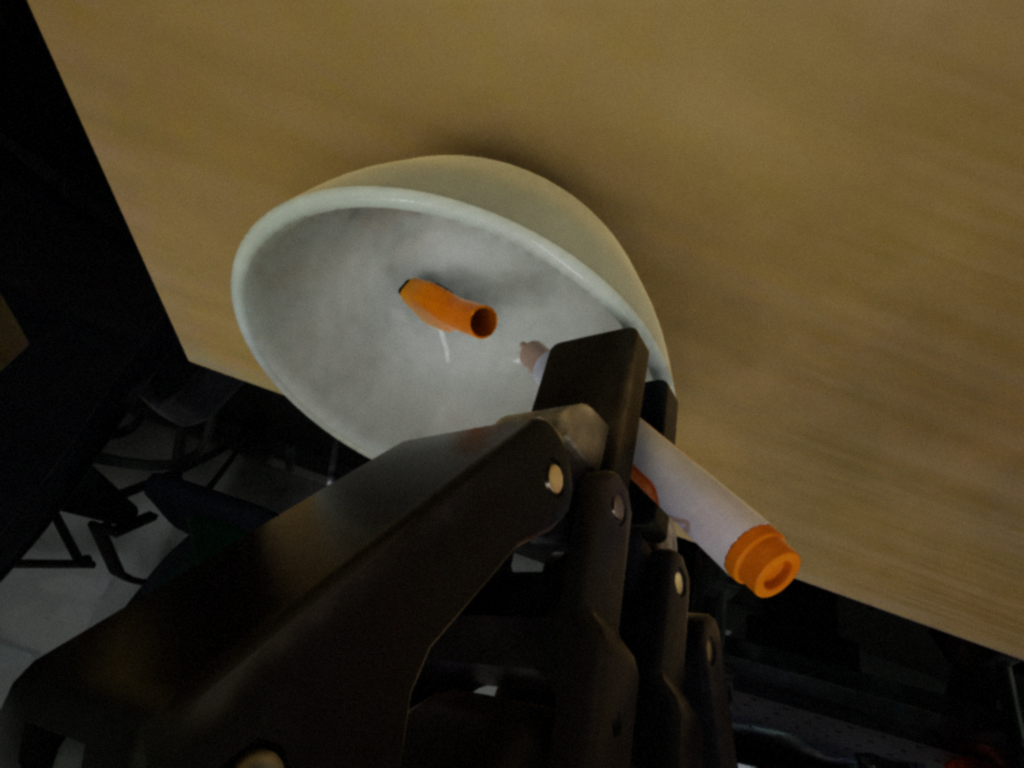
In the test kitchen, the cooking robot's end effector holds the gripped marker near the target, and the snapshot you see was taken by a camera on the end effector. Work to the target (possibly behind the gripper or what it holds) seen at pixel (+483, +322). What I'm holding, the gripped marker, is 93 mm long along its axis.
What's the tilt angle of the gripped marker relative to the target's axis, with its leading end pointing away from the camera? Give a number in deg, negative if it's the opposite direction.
+5
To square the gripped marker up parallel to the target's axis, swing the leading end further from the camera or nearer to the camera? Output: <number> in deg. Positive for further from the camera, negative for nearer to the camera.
-5
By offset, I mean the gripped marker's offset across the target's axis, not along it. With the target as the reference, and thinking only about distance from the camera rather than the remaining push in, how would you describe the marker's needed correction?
Closer to the camera
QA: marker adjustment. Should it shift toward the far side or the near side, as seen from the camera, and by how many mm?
Near side, 1.6 mm
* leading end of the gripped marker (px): (521, 344)
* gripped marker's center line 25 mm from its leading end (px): (563, 382)
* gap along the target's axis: 20.1 mm
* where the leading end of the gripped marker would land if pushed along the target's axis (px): (485, 331)
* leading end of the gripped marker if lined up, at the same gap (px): (520, 334)
